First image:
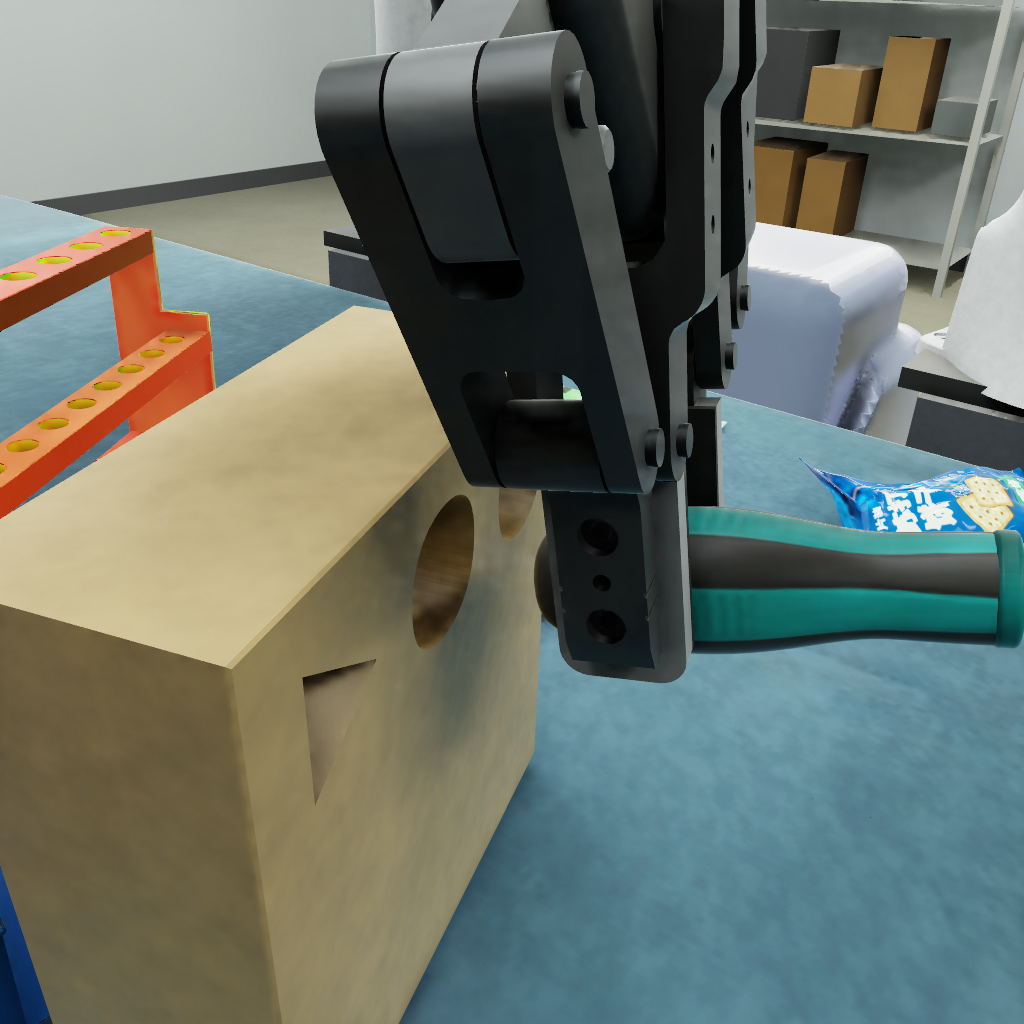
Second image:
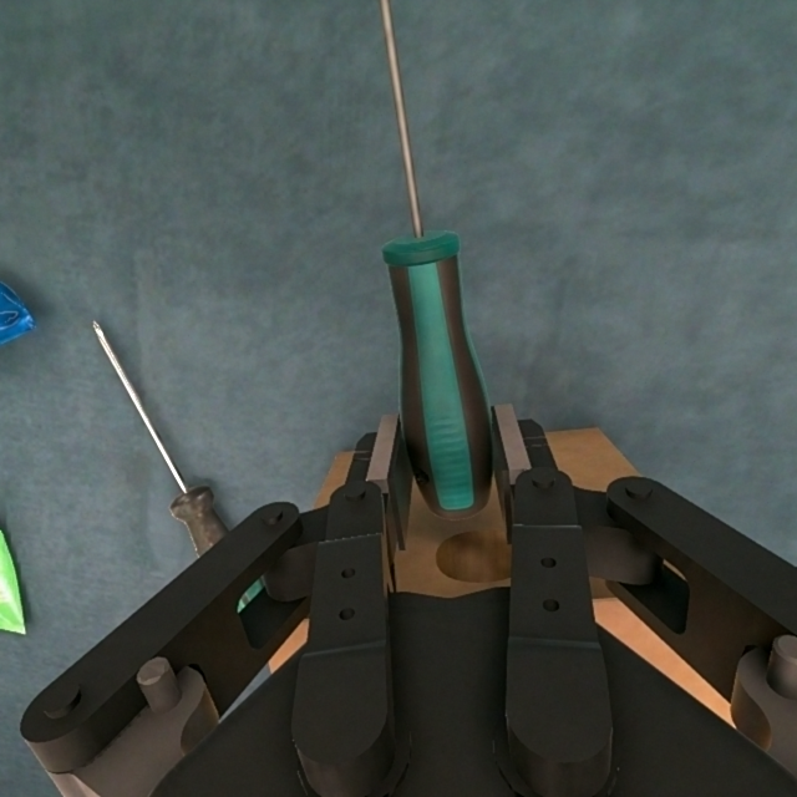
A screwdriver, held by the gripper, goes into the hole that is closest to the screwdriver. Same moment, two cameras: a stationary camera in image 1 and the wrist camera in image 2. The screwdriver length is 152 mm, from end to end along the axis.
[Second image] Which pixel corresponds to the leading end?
(458, 505)
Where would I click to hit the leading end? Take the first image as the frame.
(543, 574)
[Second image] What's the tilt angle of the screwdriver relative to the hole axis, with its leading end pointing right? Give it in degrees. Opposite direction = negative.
2
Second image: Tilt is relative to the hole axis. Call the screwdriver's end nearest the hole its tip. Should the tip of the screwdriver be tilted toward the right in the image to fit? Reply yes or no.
no
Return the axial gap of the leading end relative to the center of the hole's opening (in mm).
17.9 mm
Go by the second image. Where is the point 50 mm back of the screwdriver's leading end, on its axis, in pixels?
(436, 356)
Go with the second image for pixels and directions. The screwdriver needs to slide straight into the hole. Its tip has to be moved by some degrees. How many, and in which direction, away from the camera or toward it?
11 degrees, toward the camera.
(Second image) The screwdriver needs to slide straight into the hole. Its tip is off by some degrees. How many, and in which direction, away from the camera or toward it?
11 degrees, away from the camera.
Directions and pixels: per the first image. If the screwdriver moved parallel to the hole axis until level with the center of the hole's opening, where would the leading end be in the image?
(456, 554)
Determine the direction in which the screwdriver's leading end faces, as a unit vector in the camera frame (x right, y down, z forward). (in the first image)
[-0.94, -0.01, 0.35]
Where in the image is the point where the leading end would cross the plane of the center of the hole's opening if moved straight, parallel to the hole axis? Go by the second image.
(464, 556)
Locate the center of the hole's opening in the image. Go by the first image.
(445, 572)
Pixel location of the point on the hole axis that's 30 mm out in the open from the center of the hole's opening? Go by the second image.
(473, 466)
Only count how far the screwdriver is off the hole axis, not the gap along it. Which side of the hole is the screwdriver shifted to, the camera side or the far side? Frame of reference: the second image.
The camera side, 0.7 mm.
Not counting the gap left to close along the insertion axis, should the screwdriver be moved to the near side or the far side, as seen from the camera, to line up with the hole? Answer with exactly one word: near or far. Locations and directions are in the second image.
far
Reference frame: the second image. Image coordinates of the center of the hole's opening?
(481, 554)
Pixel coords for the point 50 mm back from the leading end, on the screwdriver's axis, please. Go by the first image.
(819, 583)
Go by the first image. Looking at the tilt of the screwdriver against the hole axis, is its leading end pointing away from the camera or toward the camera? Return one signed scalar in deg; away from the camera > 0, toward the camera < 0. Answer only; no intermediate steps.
5
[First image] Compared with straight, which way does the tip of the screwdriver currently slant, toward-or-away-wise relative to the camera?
Away from the camera
